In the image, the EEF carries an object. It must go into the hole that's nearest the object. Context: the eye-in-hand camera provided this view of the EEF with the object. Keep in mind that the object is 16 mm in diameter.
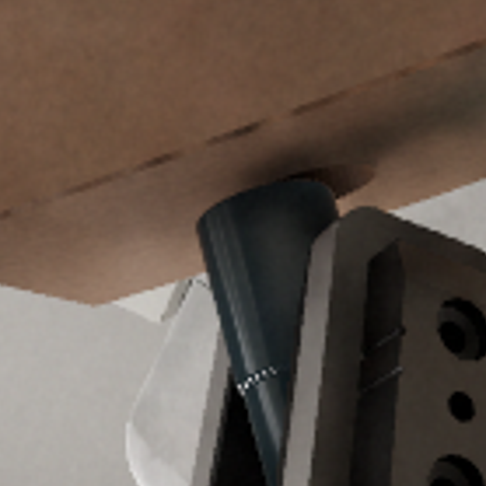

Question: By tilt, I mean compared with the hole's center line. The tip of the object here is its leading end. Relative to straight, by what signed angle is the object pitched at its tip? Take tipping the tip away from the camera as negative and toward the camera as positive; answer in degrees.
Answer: -6.1°

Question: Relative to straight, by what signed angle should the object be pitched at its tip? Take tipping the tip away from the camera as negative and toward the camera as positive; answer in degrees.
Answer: +6.1°

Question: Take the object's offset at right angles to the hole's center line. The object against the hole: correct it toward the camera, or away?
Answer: away

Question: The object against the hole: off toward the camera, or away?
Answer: toward the camera

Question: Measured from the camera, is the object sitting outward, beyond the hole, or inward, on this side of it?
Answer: Inward

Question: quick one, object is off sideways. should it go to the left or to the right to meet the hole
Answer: to the right
